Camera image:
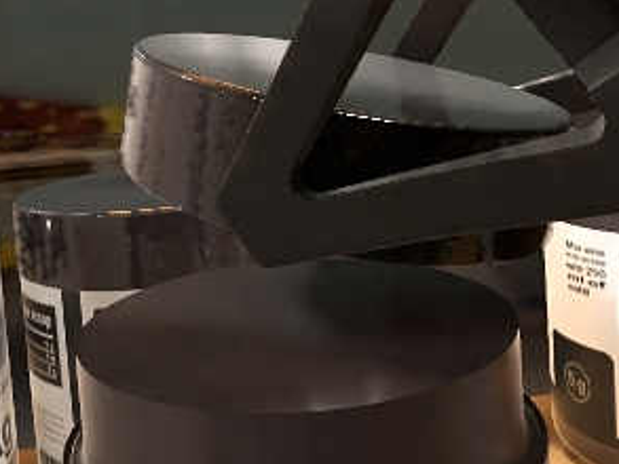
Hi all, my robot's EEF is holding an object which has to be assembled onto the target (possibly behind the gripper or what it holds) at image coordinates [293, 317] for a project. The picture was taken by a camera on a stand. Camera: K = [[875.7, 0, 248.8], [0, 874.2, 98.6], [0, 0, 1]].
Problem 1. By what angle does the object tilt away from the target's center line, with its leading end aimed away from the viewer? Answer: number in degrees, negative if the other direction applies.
5
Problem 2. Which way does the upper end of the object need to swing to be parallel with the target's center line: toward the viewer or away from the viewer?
away
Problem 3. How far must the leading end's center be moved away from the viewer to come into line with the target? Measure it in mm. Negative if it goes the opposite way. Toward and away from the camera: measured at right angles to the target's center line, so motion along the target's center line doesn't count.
-23
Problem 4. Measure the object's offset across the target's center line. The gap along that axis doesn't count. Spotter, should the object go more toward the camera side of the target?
Yes
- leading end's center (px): (332, 182)
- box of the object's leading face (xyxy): [120, 126, 551, 267]
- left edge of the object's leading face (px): (122, 147)
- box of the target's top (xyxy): [74, 258, 520, 411]
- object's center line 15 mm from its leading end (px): (344, 115)
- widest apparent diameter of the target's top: 446 px
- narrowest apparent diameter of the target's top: 149 px
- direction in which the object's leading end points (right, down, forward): [-0.16, 0.97, 0.19]
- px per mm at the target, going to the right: 5.2
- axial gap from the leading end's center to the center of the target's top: 22 mm
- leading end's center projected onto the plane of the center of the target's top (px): (338, 279)
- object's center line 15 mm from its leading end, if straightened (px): (327, 113)
